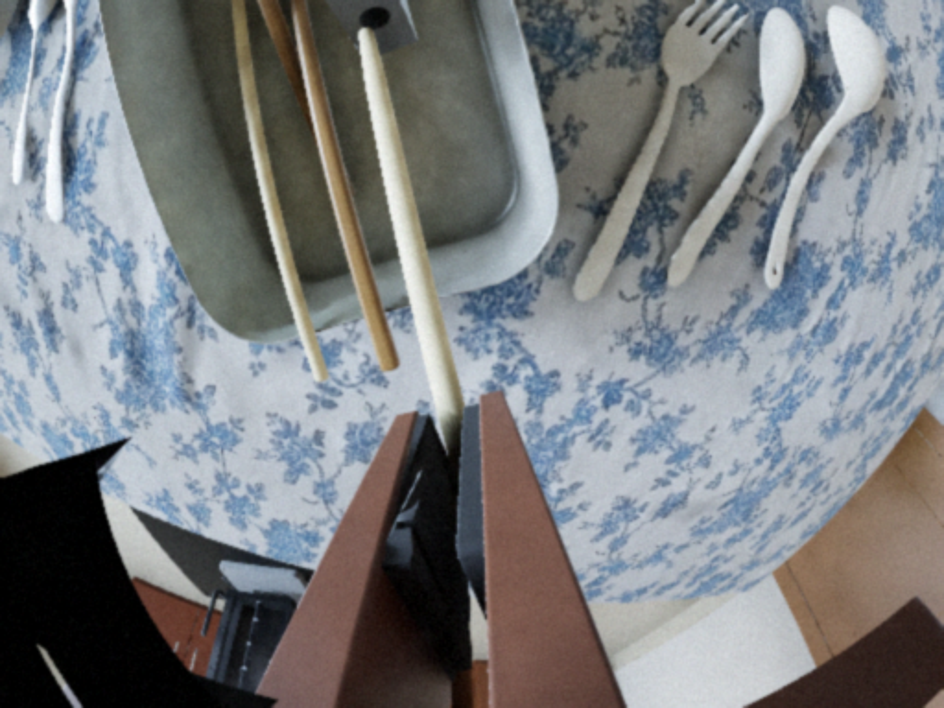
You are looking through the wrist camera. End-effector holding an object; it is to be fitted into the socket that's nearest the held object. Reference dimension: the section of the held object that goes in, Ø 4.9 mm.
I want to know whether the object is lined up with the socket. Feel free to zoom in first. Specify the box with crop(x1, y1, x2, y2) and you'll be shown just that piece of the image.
crop(250, 0, 440, 190)
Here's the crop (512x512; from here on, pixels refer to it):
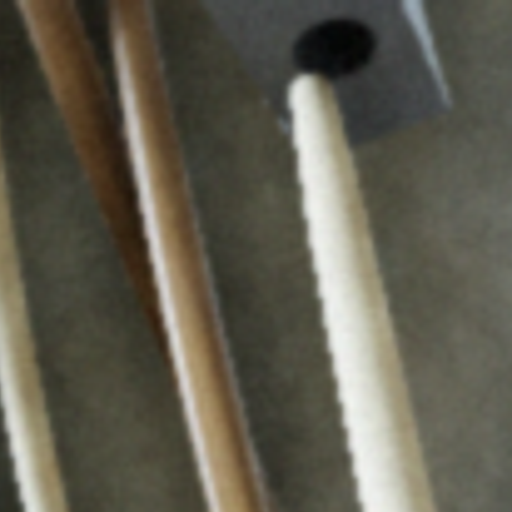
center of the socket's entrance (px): (334, 49)
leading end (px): (309, 84)
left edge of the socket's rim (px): (292, 58)
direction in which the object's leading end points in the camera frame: [-0.24, -0.97, 0.04]
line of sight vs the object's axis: 41°
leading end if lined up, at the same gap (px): (335, 55)
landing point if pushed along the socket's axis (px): (308, 78)

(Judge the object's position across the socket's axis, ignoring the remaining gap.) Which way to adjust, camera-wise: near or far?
Near.

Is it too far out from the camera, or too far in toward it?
Too far out from the camera, 3.1 mm.
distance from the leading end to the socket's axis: 4.3 mm
